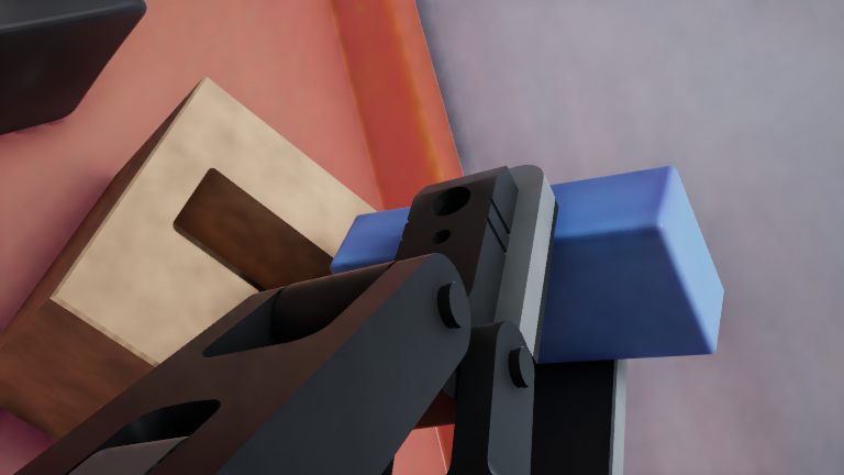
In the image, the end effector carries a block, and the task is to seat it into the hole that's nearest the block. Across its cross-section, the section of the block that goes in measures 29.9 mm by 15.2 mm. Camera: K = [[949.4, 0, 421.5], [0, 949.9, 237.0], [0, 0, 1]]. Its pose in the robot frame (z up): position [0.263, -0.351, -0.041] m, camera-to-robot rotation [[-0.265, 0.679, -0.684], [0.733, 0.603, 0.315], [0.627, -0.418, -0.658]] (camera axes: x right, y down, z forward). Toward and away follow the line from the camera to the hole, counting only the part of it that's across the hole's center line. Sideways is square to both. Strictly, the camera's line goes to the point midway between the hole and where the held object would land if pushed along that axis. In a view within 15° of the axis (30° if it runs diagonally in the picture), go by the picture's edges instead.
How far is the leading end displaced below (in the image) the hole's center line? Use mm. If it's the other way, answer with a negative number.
+20.2
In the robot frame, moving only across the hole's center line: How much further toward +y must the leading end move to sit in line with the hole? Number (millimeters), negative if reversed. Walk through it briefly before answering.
Move toward the bottom of the picture ≈ -20.2 mm, along [0.38, 0.93, 0.00]
Move away from the viewer ≈ -11.7 mm, along [-0.93, 0.38, 0.00]
y: -20.2 × 0.93 + -11.7 × 0.38 = -23.2 mm
So: -23.2
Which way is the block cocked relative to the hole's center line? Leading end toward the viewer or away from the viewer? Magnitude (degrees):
Toward, 7°
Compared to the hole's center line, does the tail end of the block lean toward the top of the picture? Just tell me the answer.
No
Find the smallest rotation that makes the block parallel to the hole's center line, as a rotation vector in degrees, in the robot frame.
[22, -2, 0]
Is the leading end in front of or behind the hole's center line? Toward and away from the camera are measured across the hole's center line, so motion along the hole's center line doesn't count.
Behind
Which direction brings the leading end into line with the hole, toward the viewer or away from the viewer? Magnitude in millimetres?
Toward, 11.7 mm
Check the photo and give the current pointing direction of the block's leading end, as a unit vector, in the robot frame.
[-0.03, -0.38, -0.92]
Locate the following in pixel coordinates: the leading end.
(378, 294)
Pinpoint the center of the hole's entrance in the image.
(260, 246)
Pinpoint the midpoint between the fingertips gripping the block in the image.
(526, 293)
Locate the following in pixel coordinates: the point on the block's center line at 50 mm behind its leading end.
(630, 262)
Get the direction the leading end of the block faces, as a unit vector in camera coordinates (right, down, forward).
[-0.85, 0.14, 0.51]
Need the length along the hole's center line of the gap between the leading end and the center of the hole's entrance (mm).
5.9 mm
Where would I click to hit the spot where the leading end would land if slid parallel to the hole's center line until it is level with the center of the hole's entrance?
(360, 306)
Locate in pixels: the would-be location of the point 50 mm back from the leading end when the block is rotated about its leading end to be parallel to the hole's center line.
(569, 173)
